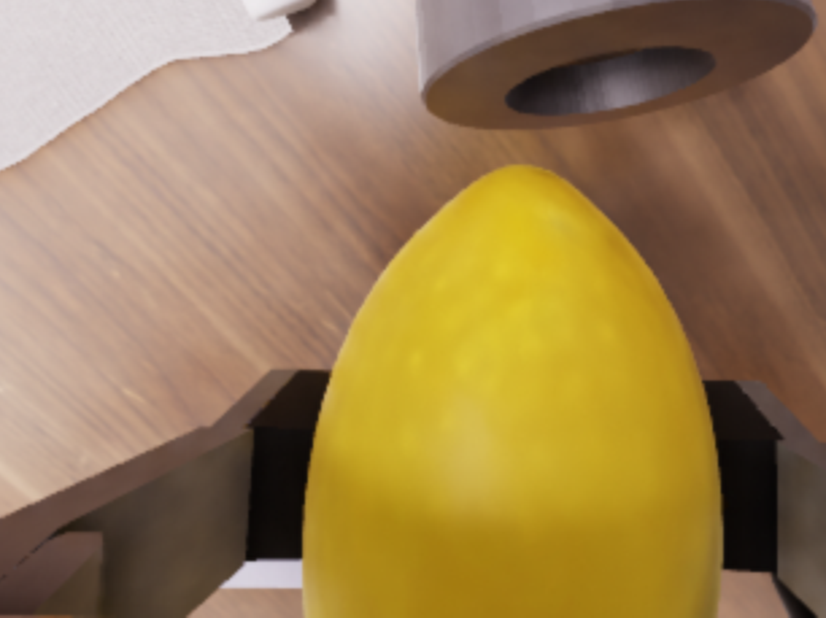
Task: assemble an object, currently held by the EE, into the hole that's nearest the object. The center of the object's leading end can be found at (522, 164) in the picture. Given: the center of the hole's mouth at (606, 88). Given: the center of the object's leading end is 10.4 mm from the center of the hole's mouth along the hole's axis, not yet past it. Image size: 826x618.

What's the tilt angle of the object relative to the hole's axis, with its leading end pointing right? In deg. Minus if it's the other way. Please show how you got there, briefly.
Leading end at (522, 164)
50 mm back along its center line: (516, 481)
If it were straight, that would be at (573, 535)
The difference has a component of 60.2 px left
At about 6.75 px/mm, that's 60.2 / 6.75 = 8.9 mm
Its back end leans asin(8.9 / 50) = 10° that way, so its leading end points right
Answer: +10
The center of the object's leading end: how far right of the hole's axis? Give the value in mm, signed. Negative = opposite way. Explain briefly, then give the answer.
Leading end at (522, 164), hole at (606, 88)
Gap along the axis ≈ 10.4 mm
Pushed straight in, it lands at (514, 104)
Its miss has a component of 94.0 px left
Scale that way ≈ 5.93 px/mm
Offset = 94.0 / 5.93 = 15.9 mm
Answer: -15.9
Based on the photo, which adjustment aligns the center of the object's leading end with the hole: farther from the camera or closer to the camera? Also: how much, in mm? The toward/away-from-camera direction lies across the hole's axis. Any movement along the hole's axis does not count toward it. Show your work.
Leading end at (522, 164), hole at (606, 88)
Gap along the axis ≈ 10.4 mm
Pushed straight in, it lands at (514, 104)
Its miss has a component of 1.1 px farther from the camera
Scale that way ≈ 1.52 px/mm
Offset = 1.1 / 1.52 = 0.7 mm
Answer: closer, 0.7 mm
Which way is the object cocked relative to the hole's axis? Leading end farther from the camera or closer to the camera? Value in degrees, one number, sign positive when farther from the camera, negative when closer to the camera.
-11
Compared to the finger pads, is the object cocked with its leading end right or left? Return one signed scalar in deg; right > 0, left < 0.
-1
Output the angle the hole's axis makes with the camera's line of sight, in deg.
75 degrees
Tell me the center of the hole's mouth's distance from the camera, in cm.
7.2 cm
